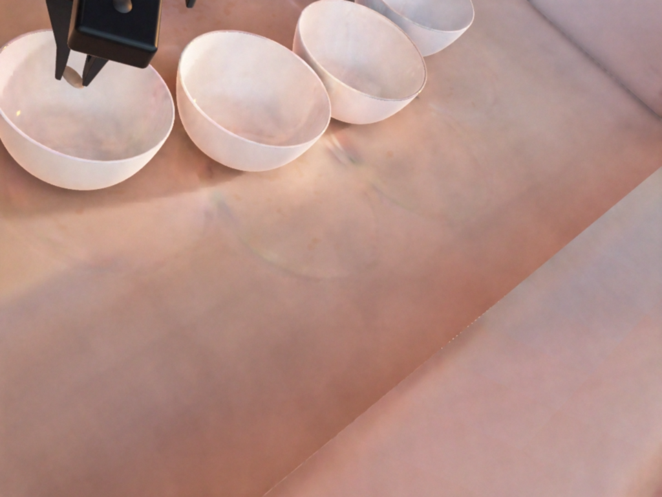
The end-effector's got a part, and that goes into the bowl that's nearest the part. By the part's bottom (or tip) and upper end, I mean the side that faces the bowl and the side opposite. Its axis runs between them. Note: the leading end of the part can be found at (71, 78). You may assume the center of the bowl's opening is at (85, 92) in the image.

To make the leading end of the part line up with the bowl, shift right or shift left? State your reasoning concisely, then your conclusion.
Bottom at (71, 78), bowl at (85, 92)
Gap along the axis ≈ 3.3 mm
Pushed straight in, it lands at (70, 82)
Its miss has a component of 17.2 px left
Scale that way ≈ 1.62 px/mm
Offset = 17.2 / 1.62 = 10.6 mm
Final answer: Right
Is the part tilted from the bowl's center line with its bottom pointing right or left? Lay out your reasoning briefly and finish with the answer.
Bottom at (71, 78)
10 mm back along its center line: (76, 67)
If it were straight, that would be at (74, 67)
The difference has a component of 1.9 px right
At about 1.65 px/mm, that's 1.9 / 1.65 = 1.2 mm
Its upper end leans asin(1.2 / 10) = 7° that way, so its bottom points left
Final answer: Left
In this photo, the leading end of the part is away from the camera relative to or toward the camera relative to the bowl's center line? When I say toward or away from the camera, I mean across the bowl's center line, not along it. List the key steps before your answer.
Bottom at (71, 78), bowl at (85, 92)
Gap along the axis ≈ 3.3 mm
Pushed straight in, it lands at (70, 82)
Its miss has a component of 5.9 px away from the camera
Scale that way ≈ 1.05 px/mm
Offset = 5.9 / 1.05 = 5.6 mm
Final answer: Away
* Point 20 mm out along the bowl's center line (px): (91, 70)
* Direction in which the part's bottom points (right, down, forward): [-0.50, 0.57, 0.65]
